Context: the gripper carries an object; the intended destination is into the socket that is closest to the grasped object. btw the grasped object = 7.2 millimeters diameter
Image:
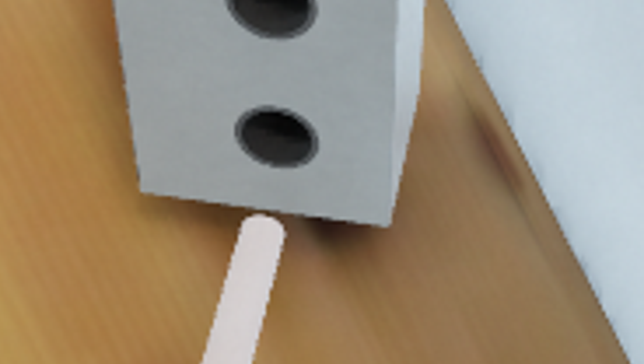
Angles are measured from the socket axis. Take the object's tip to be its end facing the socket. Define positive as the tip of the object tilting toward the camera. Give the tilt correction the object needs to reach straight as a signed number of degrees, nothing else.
3.7
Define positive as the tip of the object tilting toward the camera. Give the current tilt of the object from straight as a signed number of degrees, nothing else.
-3.7
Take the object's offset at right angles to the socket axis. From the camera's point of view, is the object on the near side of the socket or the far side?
The near side.
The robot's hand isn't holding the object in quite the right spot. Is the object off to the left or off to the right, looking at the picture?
It's off to the right.
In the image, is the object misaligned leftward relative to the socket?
No
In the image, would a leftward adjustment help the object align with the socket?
Yes
